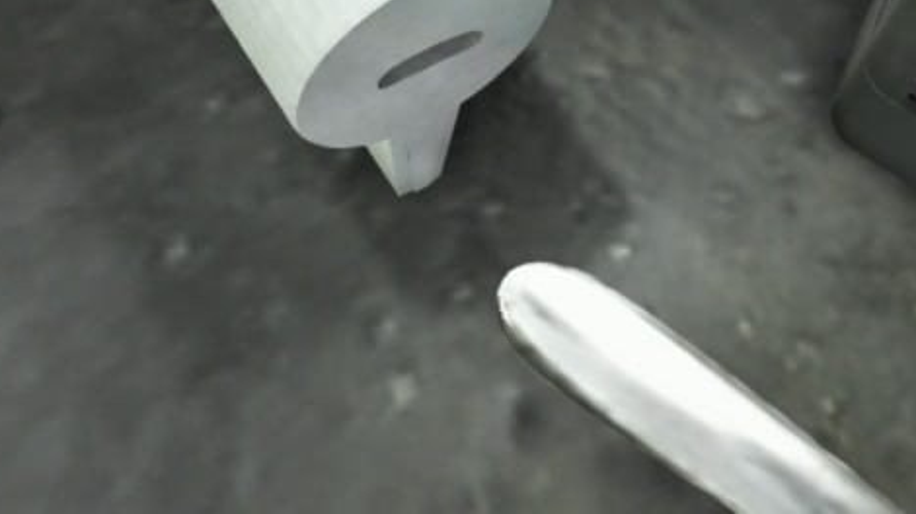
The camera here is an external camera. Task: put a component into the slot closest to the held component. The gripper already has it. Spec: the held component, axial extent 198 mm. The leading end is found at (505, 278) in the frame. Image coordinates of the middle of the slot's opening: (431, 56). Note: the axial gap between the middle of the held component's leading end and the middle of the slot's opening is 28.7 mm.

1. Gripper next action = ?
Tilt the component's rear end 19° left and 6° toward the camera, pivoting on its leading end. Shift the component 7.2 mm right and 4.9 mm away from the camera. Then guide it straight in.
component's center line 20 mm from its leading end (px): (657, 389)
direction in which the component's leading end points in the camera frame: [-0.82, -0.57, 0.09]
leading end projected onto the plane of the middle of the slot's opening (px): (367, 75)
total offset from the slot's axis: 8.7 mm
